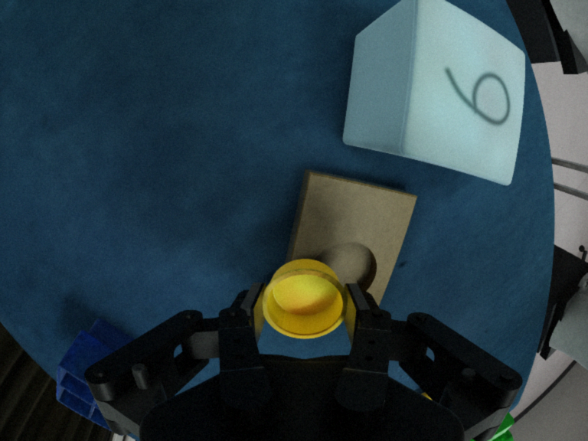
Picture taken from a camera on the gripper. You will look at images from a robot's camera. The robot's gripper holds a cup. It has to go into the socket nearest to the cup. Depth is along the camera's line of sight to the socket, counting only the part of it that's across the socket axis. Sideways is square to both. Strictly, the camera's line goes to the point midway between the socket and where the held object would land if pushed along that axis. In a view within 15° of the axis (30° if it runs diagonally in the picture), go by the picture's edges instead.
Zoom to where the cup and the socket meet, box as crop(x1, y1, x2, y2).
crop(180, 170, 420, 410)
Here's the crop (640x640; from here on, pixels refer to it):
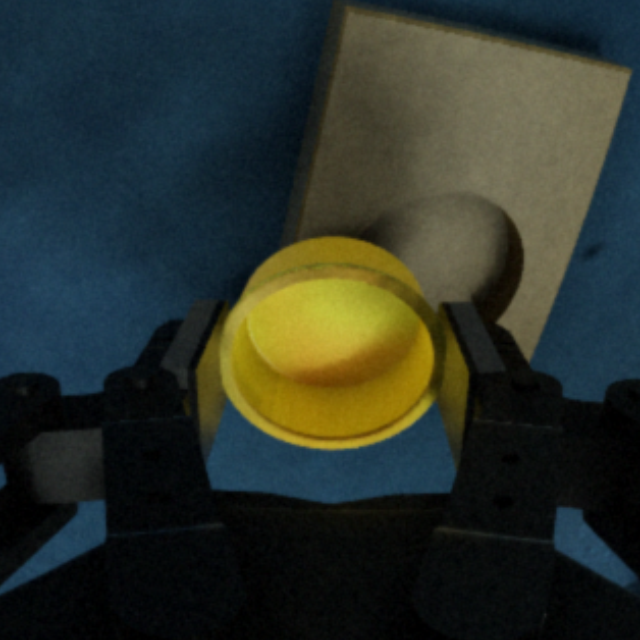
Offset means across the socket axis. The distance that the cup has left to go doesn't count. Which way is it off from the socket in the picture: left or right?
Left
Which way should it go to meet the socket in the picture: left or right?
Right
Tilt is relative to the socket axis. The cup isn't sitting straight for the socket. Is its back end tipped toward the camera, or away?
Toward
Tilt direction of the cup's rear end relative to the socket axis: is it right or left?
left
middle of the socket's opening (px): x=435, y=279
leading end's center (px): x=332, y=316
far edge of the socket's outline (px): x=462, y=346
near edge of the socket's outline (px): x=403, y=201
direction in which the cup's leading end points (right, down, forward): [0.04, -0.32, 0.95]
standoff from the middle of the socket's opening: 9 mm
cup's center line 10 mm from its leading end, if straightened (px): x=340, y=342
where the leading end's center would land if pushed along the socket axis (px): x=326, y=297
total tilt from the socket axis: 10.3 deg
